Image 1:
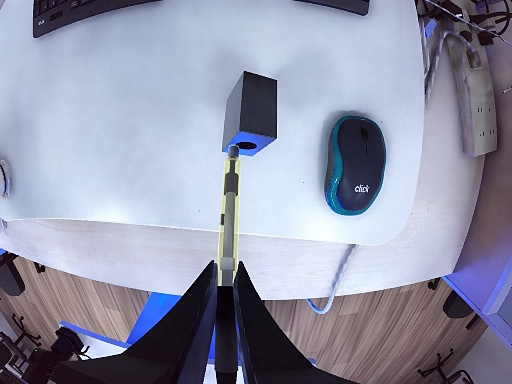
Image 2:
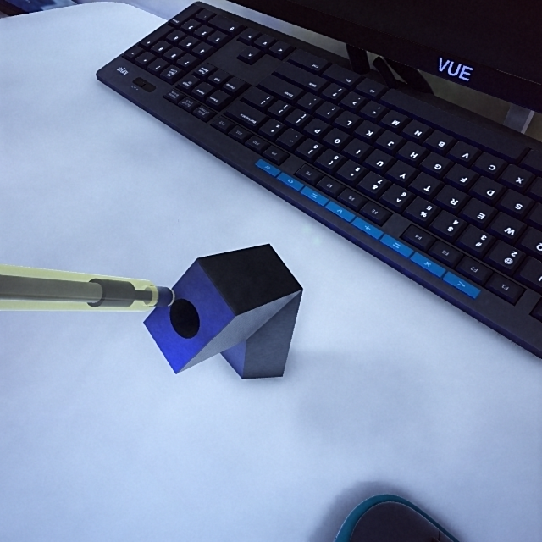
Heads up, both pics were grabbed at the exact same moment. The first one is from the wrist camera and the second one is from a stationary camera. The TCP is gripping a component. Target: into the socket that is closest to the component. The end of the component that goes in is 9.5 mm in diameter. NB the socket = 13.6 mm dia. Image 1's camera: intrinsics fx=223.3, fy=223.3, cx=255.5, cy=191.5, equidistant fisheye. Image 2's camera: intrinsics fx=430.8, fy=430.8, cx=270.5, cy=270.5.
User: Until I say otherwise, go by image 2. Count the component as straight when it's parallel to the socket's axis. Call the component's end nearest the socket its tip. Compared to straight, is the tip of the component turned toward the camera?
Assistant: No
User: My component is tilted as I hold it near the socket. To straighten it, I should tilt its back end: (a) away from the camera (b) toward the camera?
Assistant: a
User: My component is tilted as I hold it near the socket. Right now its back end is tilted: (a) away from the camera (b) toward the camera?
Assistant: b
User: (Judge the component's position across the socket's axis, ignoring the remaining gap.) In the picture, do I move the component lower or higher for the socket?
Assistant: Move it lower in the picture.
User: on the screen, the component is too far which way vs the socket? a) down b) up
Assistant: b
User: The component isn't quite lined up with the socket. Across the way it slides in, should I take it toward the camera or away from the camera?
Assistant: toward
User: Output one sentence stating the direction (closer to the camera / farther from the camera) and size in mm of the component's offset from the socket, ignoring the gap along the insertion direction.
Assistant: The component is 1.2 mm farther from the camera.
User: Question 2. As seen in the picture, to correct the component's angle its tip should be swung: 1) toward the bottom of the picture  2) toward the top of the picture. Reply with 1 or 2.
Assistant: 2
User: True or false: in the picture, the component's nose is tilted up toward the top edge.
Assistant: False
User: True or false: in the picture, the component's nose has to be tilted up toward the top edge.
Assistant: True
